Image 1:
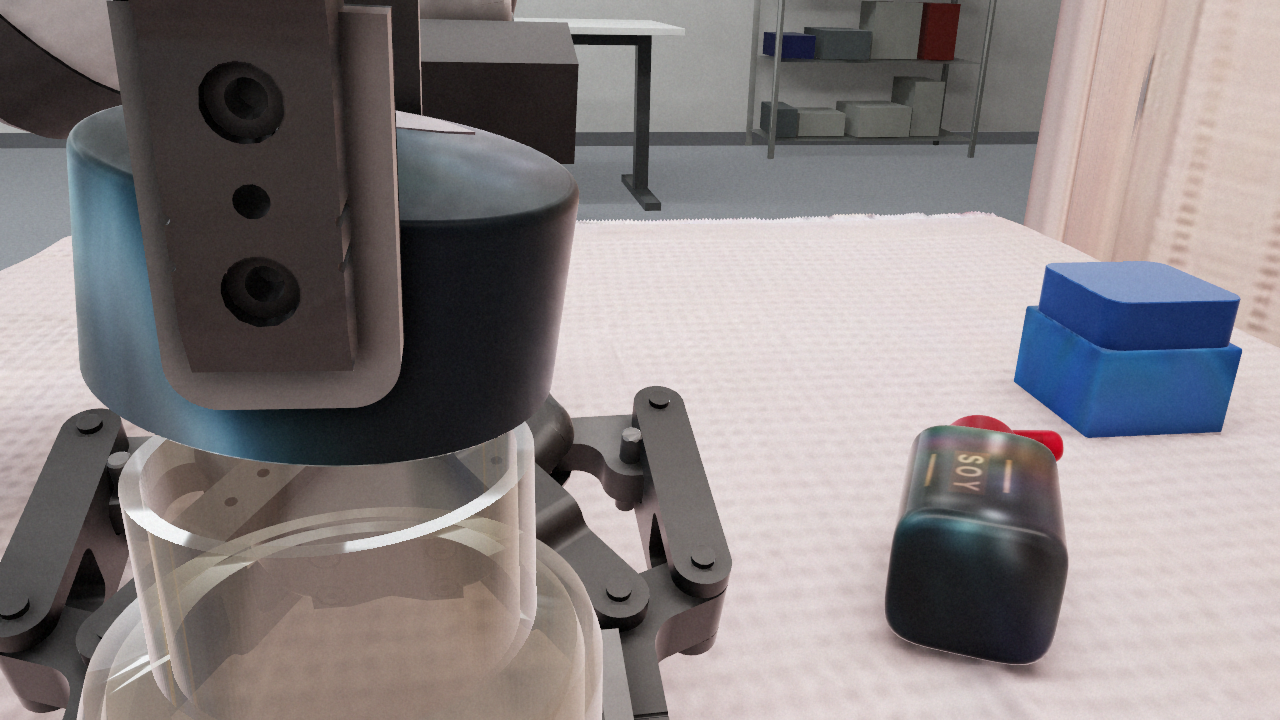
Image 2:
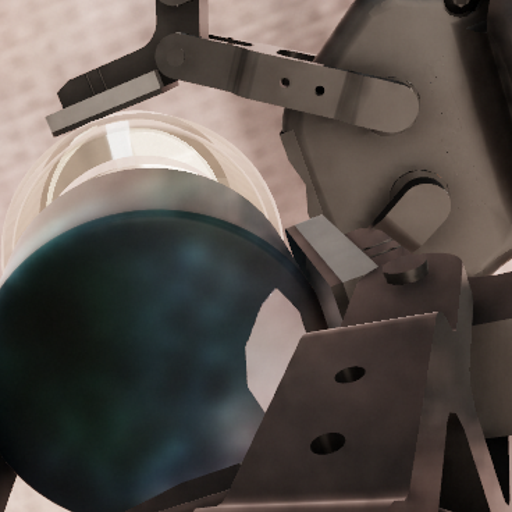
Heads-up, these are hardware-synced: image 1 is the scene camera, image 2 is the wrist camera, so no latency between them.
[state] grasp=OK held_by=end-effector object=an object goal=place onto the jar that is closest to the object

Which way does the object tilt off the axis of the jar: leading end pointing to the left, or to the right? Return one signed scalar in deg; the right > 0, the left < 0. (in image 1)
-7
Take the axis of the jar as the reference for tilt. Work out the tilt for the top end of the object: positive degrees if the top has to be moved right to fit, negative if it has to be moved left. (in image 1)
-7°
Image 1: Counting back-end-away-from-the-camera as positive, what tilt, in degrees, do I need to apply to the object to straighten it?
5 degrees
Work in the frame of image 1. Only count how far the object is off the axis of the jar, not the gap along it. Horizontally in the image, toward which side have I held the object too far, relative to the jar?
The right.
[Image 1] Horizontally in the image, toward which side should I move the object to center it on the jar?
The left.
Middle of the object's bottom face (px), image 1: (332, 354)
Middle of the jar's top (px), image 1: (337, 450)
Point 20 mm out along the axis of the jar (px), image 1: (323, 316)
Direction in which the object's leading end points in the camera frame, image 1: [-0.17, 0.90, 0.39]
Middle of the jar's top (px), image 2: (147, 290)
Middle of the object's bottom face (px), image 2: (149, 312)
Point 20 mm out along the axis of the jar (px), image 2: (151, 316)
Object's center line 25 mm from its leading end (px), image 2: (154, 376)
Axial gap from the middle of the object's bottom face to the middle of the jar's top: 15 mm
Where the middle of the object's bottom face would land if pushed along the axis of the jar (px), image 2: (147, 293)
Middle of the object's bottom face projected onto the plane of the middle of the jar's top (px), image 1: (341, 451)
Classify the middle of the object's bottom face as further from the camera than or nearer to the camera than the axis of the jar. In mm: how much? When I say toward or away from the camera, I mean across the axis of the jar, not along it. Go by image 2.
Further, 1 mm
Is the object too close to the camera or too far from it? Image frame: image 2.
Too far
